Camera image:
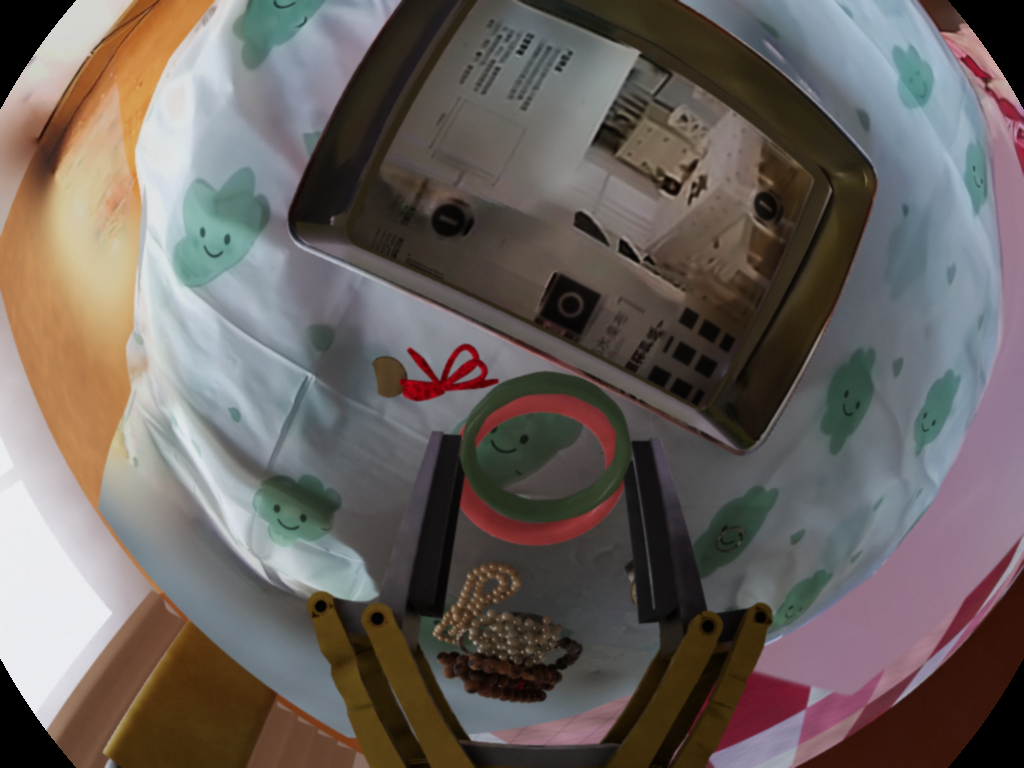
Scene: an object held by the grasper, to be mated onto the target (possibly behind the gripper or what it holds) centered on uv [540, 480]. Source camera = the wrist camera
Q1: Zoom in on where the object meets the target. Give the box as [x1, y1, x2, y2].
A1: [380, 230, 780, 630]
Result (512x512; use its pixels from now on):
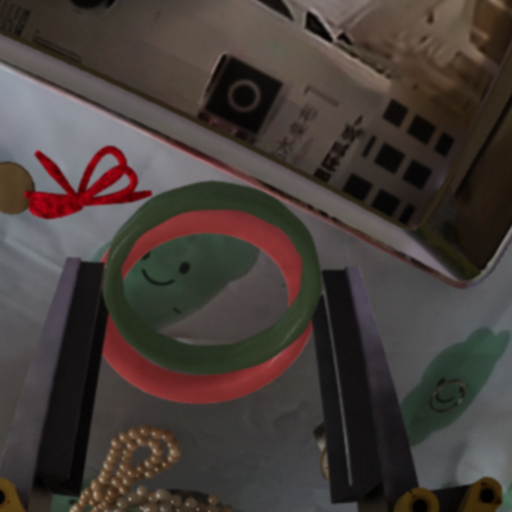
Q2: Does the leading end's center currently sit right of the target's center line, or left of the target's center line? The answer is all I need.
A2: Right
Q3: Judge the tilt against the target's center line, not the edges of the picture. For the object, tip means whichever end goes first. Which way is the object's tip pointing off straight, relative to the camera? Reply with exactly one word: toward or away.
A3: toward
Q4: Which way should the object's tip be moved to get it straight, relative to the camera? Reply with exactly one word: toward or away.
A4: away
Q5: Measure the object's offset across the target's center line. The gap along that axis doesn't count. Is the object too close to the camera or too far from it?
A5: Too close
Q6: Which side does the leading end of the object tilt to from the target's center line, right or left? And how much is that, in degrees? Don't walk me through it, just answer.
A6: 3.3° right
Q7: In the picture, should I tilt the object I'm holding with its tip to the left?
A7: Yes
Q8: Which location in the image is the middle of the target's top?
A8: [204, 320]
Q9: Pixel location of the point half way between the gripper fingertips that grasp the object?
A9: [212, 269]
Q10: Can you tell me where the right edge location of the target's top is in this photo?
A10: [316, 302]
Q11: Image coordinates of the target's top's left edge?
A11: [93, 333]
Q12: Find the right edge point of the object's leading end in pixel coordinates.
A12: [314, 262]
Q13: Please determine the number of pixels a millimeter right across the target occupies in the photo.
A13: 2.8
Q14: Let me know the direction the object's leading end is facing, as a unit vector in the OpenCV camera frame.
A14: [0.04, -0.42, 0.91]
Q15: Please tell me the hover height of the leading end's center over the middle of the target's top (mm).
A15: 7.4
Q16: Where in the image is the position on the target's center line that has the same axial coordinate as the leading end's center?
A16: [206, 331]
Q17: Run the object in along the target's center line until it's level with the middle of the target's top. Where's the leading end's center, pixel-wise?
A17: [210, 265]
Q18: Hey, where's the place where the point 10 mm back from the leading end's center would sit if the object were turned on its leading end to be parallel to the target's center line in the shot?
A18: [214, 289]
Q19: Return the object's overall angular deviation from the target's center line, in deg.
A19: 7.4
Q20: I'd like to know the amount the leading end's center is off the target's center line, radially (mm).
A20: 22.1
